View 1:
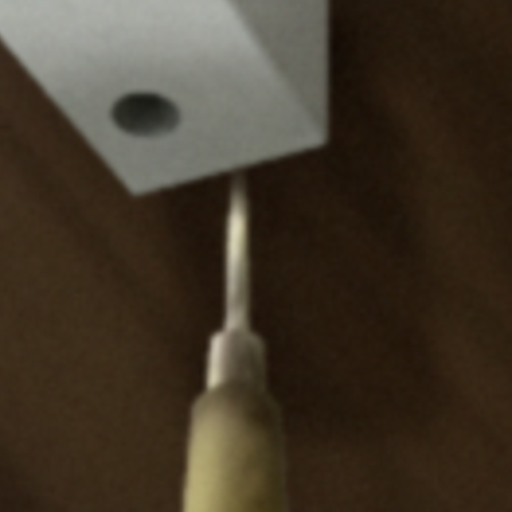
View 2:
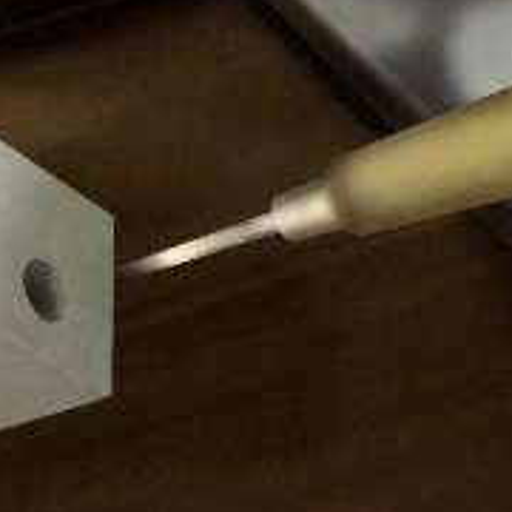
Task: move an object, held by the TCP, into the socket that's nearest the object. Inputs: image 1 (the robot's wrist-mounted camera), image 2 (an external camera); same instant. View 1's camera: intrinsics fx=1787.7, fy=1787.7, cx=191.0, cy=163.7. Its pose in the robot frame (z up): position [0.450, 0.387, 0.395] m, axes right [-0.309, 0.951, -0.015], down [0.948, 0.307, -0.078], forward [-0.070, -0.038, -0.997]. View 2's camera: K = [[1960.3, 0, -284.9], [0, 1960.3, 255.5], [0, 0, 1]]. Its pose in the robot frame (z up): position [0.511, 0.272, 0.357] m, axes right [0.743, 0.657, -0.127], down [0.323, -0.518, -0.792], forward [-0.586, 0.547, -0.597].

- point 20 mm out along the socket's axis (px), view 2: (253, 216)
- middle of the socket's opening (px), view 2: (45, 290)
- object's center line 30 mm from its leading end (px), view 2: (442, 165)
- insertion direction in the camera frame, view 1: [0.04, -0.79, 0.61]
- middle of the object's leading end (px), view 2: (112, 276)
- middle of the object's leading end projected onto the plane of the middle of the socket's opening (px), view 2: (103, 279)

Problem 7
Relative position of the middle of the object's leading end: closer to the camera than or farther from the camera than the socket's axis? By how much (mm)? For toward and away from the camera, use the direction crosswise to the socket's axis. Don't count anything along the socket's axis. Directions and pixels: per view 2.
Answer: farther, 8.9 mm

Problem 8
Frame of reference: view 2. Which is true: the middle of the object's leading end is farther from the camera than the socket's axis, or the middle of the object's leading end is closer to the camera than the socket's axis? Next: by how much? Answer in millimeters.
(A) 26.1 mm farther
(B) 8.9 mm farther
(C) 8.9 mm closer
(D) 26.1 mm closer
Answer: B
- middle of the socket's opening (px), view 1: (145, 115)

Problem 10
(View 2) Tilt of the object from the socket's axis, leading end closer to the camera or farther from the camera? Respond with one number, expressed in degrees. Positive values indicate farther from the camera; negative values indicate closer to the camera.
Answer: -2

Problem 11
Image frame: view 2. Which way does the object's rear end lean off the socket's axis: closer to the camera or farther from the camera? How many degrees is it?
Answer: farther, 2 degrees
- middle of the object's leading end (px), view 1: (238, 165)
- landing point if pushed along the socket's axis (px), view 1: (239, 156)
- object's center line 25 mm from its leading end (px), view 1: (237, 443)
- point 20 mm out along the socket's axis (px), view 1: (129, 329)

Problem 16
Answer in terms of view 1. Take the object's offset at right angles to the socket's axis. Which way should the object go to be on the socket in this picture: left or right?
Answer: left

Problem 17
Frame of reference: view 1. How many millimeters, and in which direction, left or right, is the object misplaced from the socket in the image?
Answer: 7.7 mm, right
